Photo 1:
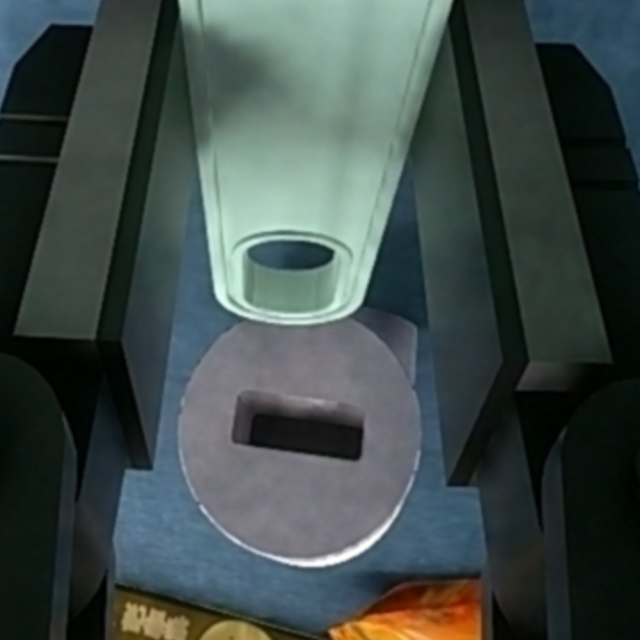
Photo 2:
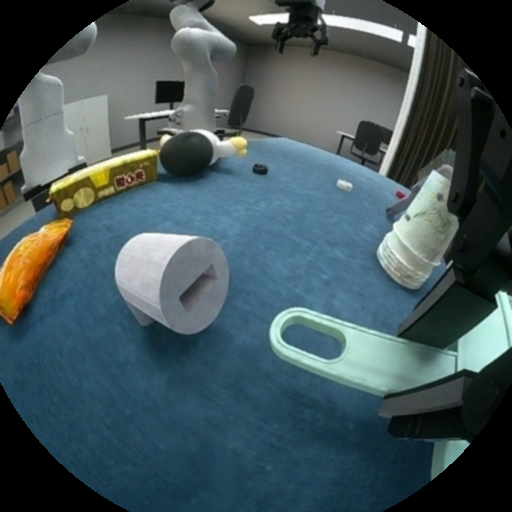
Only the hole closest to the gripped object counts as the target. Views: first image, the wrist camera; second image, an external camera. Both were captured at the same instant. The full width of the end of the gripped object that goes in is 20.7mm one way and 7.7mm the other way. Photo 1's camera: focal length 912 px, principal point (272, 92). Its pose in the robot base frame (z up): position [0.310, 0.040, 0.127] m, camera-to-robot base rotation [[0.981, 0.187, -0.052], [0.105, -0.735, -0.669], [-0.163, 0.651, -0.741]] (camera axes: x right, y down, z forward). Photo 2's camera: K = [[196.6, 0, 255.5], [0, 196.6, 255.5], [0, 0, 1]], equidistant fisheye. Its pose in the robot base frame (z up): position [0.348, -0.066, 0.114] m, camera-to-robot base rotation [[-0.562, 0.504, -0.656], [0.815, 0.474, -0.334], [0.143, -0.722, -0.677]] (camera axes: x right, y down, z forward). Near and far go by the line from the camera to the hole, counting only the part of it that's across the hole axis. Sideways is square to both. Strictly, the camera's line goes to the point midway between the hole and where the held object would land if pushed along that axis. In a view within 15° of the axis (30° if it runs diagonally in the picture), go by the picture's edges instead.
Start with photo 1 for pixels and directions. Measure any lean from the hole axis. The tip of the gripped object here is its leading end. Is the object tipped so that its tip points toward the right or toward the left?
Its tip points toward the left.

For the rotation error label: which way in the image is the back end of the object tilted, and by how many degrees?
Right, 6.0°

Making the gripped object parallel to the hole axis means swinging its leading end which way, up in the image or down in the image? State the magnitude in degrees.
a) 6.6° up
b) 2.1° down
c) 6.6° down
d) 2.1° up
a

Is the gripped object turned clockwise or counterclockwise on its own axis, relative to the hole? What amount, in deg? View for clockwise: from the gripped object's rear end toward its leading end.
Counterclockwise, 5.9°

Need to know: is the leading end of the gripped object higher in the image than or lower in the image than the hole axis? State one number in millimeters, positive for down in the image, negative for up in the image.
-13

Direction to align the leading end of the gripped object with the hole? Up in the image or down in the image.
Down

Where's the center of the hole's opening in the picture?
(298, 424)

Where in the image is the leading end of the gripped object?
(287, 301)

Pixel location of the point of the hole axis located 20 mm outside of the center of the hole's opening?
(290, 403)

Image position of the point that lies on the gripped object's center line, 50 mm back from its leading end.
(304, 111)

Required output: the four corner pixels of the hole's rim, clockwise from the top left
(238, 388), (366, 405), (360, 461), (230, 443)

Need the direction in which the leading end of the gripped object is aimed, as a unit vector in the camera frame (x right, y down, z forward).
[-0.02, 0.57, 0.82]

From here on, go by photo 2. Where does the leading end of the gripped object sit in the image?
(273, 324)

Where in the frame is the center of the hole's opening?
(200, 287)

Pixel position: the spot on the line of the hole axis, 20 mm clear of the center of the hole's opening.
(240, 299)

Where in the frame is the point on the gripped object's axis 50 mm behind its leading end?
(395, 368)

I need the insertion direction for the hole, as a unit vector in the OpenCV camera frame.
[-0.88, -0.12, 0.47]

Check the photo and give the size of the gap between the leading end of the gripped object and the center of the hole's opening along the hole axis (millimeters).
30 mm

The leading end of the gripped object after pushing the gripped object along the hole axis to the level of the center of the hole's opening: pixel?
(211, 305)

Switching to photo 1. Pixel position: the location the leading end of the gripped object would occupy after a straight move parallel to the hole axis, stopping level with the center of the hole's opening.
(299, 348)
